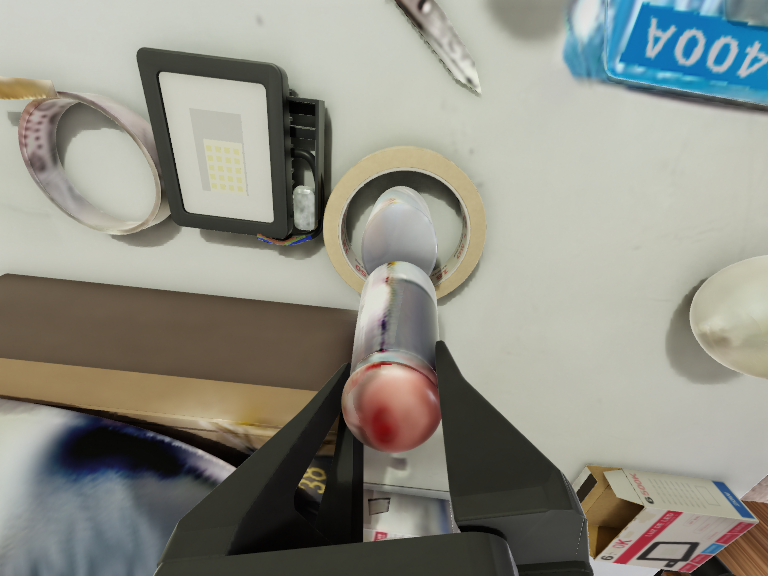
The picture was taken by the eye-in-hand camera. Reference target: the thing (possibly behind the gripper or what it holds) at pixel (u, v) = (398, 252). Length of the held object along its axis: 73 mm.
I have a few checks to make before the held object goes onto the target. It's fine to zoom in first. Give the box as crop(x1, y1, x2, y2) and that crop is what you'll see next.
crop(260, 120, 630, 490)
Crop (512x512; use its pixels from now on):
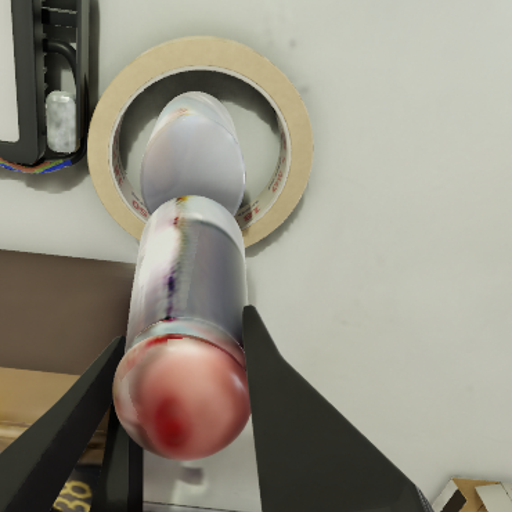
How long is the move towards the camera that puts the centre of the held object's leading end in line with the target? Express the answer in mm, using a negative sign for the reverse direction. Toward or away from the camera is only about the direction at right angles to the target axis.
26.1
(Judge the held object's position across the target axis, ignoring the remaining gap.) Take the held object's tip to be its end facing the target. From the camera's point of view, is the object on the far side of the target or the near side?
The far side
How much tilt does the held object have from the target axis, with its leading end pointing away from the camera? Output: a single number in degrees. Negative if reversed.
-4
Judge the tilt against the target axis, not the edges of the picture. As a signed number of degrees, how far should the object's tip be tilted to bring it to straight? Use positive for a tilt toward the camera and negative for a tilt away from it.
-4°
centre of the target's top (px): (192, 183)
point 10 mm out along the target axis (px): (191, 194)
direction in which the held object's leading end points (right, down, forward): [0.06, -0.54, 0.84]
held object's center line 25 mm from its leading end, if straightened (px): (190, 291)
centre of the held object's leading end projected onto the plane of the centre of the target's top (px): (191, 245)
